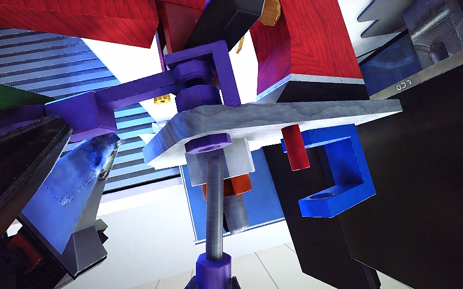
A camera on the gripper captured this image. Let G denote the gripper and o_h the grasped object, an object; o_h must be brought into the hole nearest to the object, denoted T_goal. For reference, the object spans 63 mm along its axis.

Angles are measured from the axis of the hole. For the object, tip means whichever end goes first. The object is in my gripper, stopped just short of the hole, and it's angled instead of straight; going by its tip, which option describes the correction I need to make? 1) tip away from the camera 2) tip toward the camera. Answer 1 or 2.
1
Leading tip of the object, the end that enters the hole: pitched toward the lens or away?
Toward the lens
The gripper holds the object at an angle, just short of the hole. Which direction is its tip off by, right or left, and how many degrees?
Right, 13 degrees
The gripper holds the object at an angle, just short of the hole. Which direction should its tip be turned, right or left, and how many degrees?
Left, 13 degrees
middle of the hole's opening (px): [209, 148]
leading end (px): [215, 156]
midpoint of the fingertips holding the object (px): [214, 286]
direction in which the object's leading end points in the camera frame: [0.01, -1.00, 0.04]
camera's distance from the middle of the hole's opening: 9.5 cm
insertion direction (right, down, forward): [-0.23, -0.97, 0.12]
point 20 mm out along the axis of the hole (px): [220, 196]
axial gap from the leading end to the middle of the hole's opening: 3.6 mm
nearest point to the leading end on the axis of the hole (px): [211, 156]
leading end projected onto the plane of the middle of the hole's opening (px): [213, 147]
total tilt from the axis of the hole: 15°
